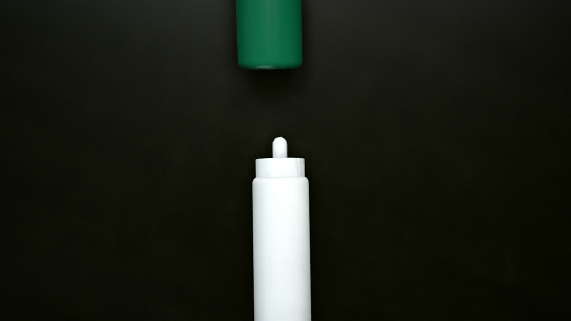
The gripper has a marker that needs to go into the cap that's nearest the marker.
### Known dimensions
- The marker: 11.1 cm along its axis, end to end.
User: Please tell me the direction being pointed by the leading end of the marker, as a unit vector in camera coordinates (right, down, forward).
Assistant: [-0.02, -1.00, 0.05]
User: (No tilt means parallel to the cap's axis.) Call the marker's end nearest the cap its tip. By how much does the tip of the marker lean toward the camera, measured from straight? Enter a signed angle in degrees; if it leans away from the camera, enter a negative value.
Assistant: -14°
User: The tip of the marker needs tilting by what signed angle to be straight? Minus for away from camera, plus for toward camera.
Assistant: +14°
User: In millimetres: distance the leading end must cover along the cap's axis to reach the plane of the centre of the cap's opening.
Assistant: 21 mm
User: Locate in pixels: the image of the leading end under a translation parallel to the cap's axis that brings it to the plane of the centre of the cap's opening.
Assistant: (277, 67)
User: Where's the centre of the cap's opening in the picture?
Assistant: (270, 67)
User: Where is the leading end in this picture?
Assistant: (279, 137)
